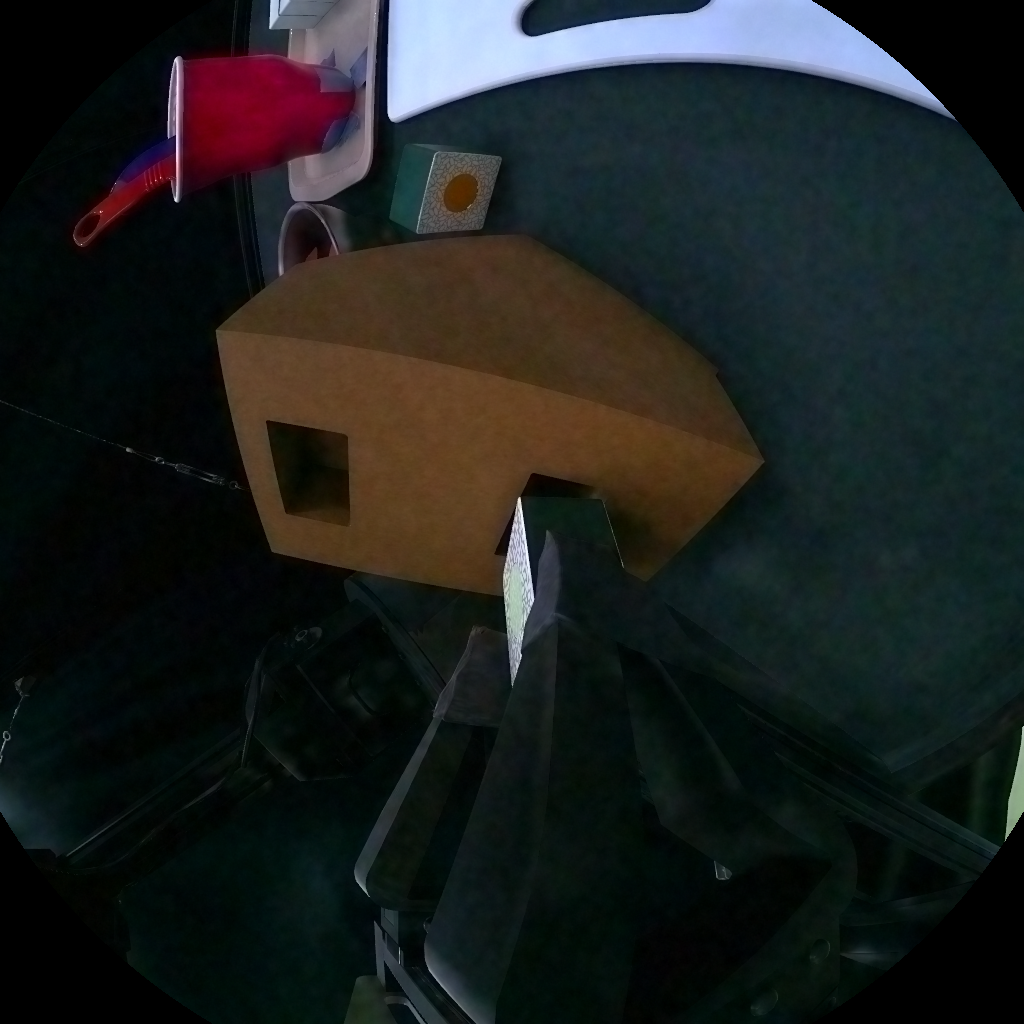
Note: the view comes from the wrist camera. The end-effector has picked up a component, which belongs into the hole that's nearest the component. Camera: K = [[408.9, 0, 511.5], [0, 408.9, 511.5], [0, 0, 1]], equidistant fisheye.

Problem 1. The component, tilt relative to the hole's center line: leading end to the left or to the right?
Left

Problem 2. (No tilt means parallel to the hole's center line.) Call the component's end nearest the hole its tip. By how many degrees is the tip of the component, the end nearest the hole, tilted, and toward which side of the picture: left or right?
6° to the left

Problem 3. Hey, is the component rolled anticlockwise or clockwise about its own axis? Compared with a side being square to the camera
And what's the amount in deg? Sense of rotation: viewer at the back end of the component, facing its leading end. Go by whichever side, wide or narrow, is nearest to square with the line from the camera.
17 degrees clockwise

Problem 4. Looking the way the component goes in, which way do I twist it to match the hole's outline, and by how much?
Clockwise, 9°

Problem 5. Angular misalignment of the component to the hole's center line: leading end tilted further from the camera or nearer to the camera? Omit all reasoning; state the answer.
Further

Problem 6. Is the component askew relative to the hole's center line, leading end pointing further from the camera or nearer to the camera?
Further
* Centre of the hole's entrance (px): [547, 525]
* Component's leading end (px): [547, 540]
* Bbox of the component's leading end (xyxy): [502, 492, 602, 576]
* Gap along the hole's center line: 5.0 mm
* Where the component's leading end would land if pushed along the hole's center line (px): [546, 525]
